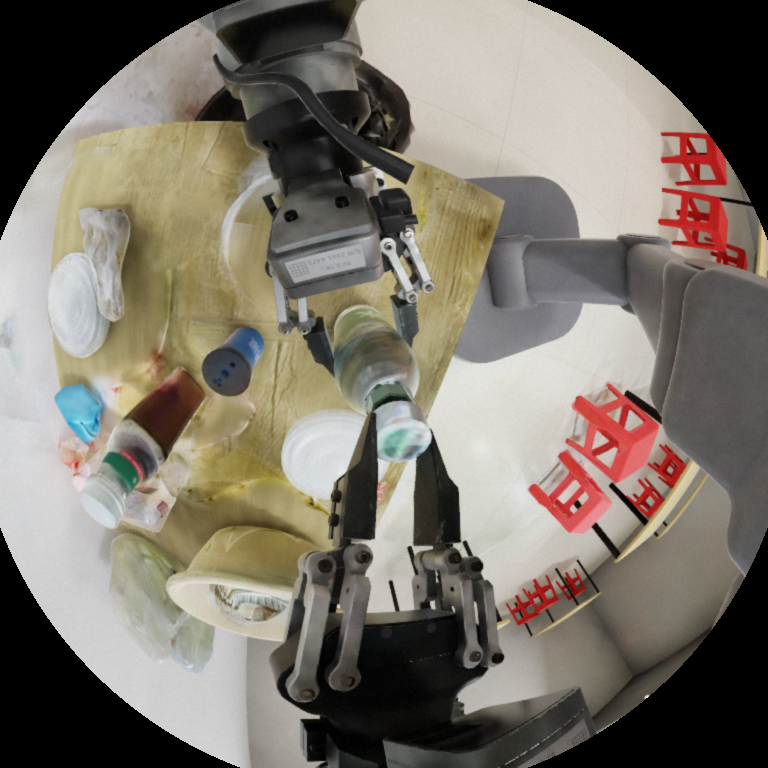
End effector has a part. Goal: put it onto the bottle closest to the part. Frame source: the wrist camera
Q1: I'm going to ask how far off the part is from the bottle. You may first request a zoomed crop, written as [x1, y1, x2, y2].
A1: [340, 380, 440, 480]
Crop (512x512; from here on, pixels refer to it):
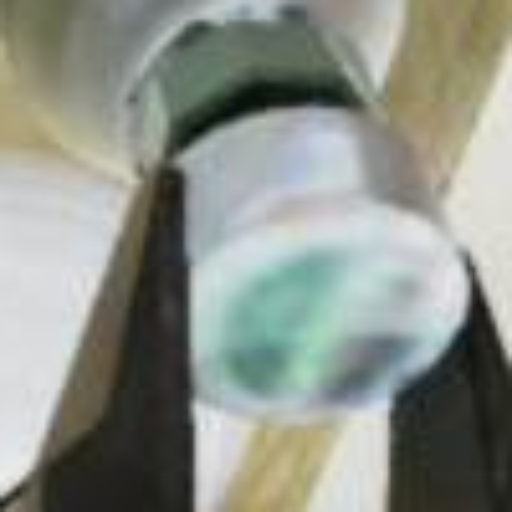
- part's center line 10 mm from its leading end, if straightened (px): (313, 279)
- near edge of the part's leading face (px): (244, 112)

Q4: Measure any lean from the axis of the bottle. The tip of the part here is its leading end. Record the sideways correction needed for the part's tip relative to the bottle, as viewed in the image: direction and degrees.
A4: Left, 7°
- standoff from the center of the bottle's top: 3.9 mm
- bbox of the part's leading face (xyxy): [140, 102, 437, 322]
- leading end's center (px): (290, 220)

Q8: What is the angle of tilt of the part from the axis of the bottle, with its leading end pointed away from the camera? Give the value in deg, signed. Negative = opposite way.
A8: -9

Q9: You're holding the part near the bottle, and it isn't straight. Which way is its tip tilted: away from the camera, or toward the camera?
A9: toward
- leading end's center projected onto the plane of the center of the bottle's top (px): (282, 199)
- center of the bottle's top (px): (274, 175)

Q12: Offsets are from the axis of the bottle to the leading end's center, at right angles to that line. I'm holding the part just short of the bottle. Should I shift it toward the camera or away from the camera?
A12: I should shift it toward the camera.

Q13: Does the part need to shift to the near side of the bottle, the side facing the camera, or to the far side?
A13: near
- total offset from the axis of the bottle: 3.1 mm
